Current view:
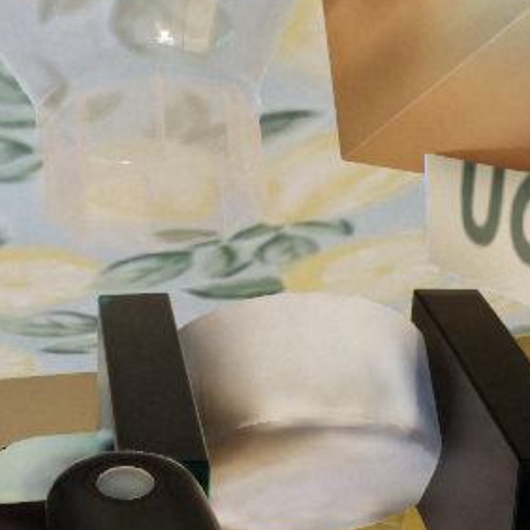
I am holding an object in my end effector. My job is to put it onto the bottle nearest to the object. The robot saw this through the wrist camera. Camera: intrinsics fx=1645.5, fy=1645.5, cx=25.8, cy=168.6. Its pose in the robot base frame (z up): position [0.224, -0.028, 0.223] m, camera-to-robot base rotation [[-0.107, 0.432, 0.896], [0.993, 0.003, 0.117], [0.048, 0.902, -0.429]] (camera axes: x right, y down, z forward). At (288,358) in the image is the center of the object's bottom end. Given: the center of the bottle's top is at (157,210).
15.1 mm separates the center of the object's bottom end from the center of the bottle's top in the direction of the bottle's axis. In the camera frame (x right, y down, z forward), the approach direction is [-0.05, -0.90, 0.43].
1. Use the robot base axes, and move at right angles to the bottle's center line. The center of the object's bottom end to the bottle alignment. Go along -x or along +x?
-x

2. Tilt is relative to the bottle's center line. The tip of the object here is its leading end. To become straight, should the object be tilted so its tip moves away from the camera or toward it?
It should be tilted so its tip moves toward the camera.

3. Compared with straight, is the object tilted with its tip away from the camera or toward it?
It's tilted with its tip away from the camera.

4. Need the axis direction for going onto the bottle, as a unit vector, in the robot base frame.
[0.00, 0.00, -1.00]

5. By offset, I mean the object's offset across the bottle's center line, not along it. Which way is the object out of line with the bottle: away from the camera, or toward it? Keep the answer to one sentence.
It is out of line away from the camera.

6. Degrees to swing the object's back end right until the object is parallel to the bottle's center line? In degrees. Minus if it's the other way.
0

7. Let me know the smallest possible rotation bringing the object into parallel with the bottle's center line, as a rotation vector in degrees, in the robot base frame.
[-3, 10, 0]

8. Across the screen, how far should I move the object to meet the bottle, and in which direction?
11.8 mm to the left

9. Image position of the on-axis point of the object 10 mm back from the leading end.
(298,447)

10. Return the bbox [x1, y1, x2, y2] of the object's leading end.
[150, 286, 426, 421]

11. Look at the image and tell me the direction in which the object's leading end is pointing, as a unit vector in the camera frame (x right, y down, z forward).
[-0.01, -0.81, 0.58]

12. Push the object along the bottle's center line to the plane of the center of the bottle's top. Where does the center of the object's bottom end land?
(271,223)
